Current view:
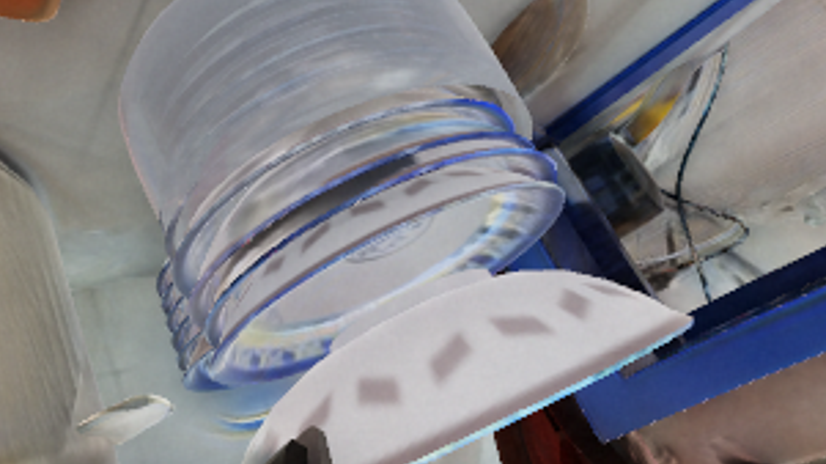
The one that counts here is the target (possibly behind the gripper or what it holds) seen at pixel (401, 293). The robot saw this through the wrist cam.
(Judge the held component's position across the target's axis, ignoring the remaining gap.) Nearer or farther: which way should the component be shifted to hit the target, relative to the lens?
Farther
